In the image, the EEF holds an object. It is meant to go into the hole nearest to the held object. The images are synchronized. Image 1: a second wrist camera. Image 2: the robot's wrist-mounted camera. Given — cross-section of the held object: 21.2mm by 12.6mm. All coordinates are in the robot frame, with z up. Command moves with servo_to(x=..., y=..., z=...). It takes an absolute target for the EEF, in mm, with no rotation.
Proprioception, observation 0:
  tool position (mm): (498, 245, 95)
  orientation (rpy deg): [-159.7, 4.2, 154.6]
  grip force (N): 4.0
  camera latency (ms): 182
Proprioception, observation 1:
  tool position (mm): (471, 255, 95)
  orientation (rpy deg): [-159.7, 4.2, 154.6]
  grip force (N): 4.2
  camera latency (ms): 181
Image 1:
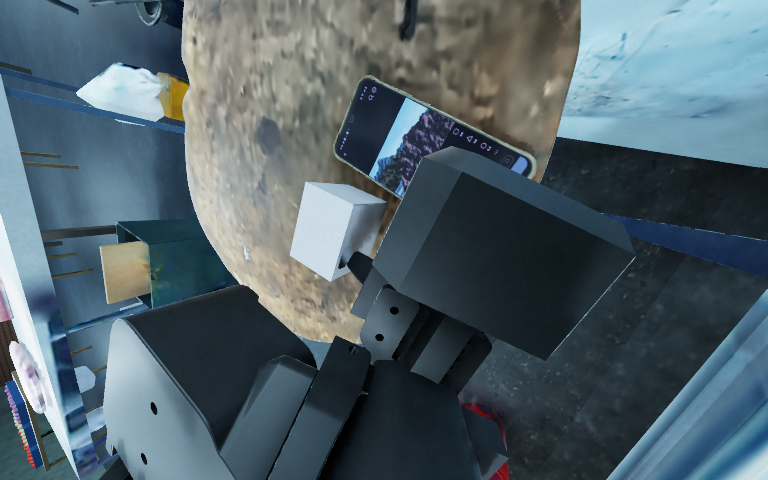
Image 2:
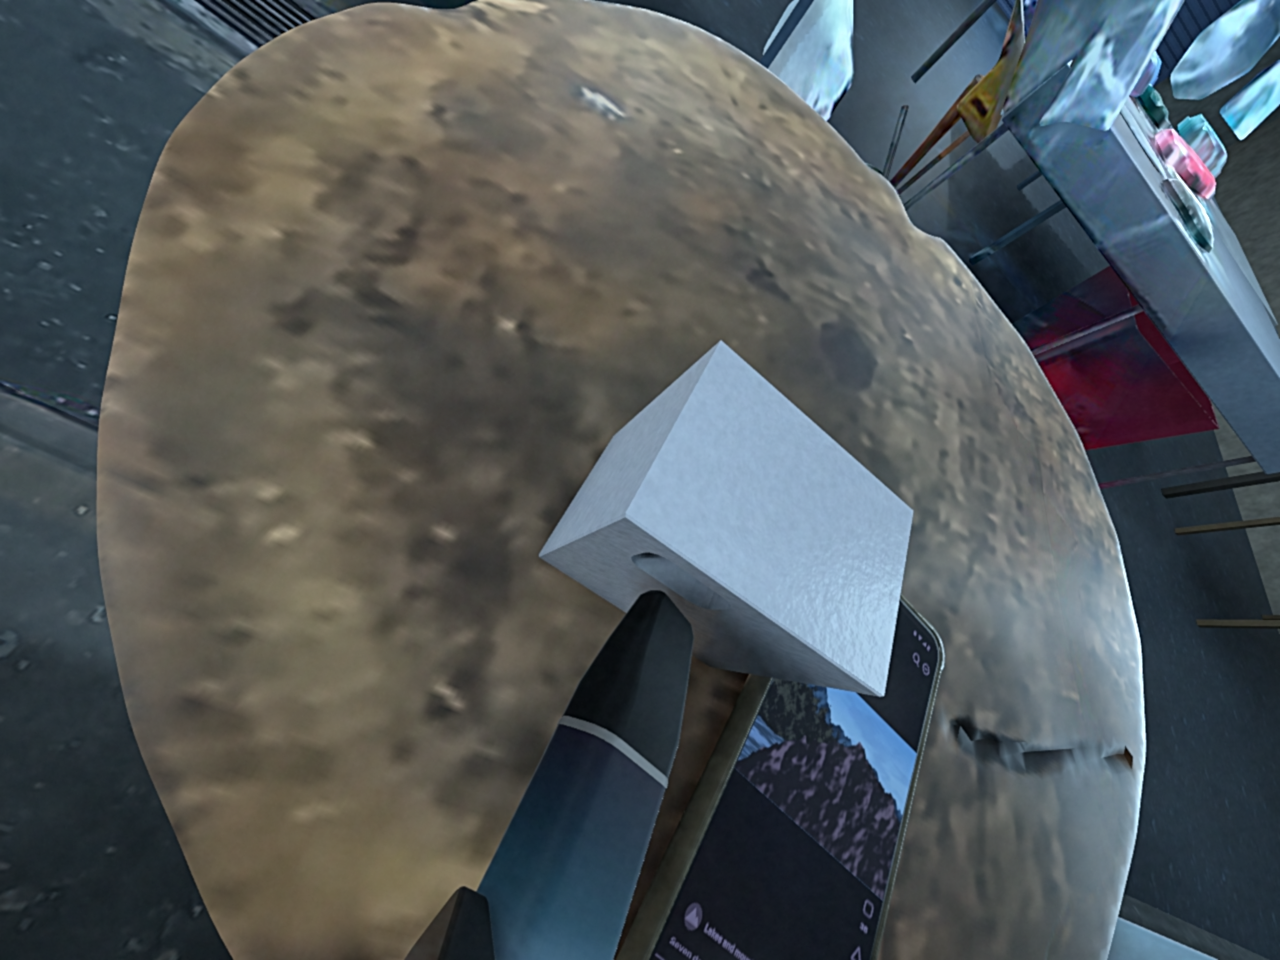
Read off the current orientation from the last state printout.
[-159.7, 4.2, 154.6]

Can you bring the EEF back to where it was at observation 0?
servo_to(x=498, y=245, z=95)

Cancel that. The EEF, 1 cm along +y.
servo_to(x=471, y=265, z=95)
